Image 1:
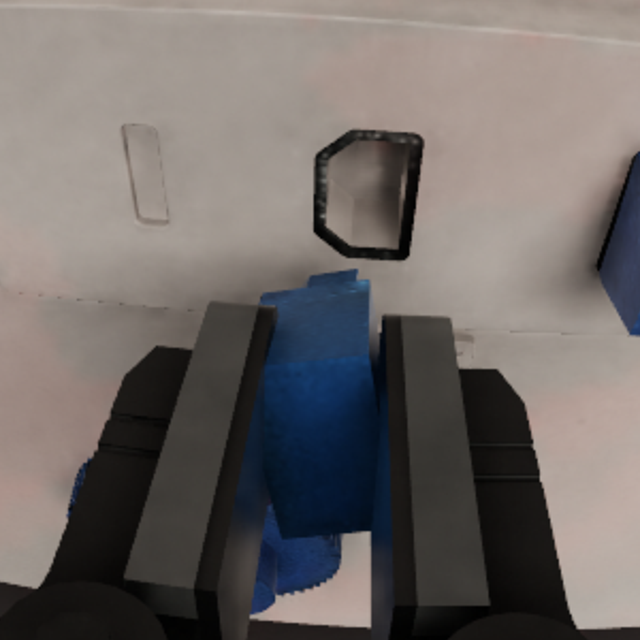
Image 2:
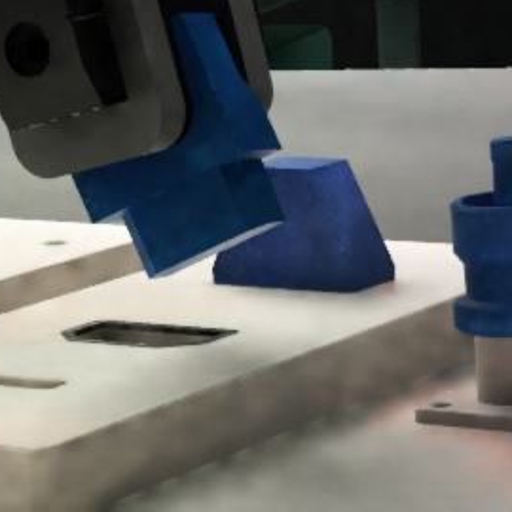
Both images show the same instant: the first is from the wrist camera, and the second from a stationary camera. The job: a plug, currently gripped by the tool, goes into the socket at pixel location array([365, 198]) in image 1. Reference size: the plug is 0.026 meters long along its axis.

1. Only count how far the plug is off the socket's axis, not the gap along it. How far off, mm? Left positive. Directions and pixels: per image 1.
2.5 mm
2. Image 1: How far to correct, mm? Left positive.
-2.5 mm
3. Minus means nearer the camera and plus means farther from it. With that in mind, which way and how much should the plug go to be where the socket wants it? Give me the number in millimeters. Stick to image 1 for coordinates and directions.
-12.9 mm
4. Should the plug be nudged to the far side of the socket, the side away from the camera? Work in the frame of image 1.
No
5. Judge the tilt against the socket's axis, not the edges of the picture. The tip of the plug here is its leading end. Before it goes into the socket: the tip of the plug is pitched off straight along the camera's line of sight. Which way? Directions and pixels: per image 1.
Away from the lens
